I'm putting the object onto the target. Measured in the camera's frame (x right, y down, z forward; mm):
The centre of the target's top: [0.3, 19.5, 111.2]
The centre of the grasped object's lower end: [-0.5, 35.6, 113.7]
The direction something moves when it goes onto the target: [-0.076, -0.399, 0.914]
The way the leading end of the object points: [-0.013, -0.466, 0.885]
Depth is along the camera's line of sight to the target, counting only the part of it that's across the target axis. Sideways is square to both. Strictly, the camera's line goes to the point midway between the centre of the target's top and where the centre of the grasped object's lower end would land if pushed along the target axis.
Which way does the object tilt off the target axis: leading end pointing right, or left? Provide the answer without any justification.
Right
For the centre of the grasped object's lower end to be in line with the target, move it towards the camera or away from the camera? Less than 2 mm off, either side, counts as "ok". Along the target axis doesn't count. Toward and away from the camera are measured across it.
Towards
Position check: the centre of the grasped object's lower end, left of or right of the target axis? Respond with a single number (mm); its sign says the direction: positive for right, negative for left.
-2.6
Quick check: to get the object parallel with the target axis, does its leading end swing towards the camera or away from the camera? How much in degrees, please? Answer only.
3.8° away
